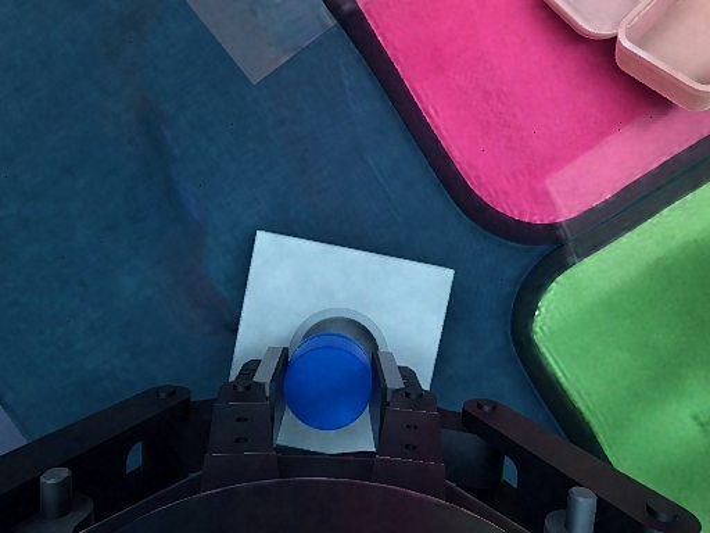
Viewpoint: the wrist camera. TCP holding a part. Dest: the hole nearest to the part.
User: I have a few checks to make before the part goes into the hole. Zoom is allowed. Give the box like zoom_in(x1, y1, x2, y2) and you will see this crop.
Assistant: zoom_in(210, 280, 390, 460)
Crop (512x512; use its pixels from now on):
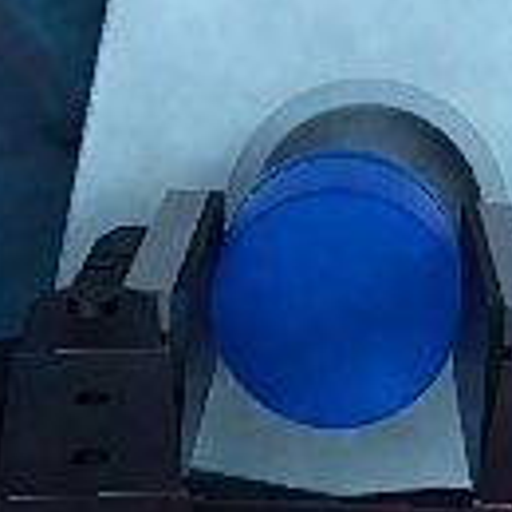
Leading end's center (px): (340, 262)
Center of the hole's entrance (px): (366, 221)
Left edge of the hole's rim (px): (247, 222)
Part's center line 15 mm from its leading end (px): (338, 308)
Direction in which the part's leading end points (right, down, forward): [-0.03, -0.15, 0.99]
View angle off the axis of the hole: 14 deg
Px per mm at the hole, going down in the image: 7.1
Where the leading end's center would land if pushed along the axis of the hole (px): (344, 222)
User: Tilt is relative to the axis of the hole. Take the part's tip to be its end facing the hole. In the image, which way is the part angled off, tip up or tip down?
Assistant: Tip up
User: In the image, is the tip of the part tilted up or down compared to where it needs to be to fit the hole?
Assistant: up
